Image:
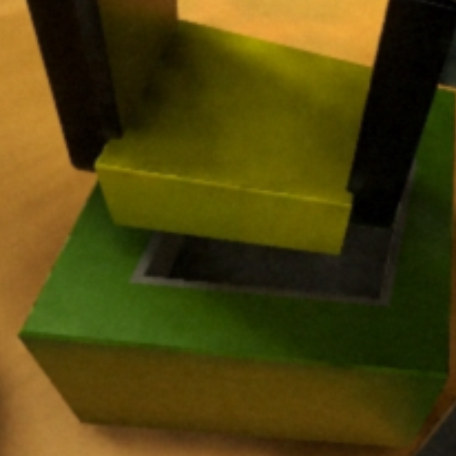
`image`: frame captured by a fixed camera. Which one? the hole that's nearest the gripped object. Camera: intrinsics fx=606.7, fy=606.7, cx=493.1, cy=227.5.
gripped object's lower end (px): [259, 172]
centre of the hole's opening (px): [293, 211]
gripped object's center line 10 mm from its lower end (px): [260, 130]
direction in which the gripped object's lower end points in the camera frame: [-0.32, 0.51, 0.80]
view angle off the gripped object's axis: 35 degrees
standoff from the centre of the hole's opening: 4 mm
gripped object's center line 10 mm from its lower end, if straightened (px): [258, 125]
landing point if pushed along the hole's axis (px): [260, 190]
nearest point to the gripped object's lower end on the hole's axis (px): [294, 194]
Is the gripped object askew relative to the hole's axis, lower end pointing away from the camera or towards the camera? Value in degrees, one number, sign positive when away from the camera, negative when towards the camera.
+5
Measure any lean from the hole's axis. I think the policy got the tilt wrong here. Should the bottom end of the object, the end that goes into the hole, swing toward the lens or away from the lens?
toward
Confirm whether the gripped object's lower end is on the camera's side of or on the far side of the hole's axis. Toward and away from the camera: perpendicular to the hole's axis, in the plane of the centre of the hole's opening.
far side
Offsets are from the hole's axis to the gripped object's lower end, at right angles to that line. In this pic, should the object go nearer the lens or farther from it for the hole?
Nearer
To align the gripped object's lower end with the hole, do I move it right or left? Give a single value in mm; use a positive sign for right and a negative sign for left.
+5
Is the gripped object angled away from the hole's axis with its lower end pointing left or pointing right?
left
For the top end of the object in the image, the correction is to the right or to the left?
left
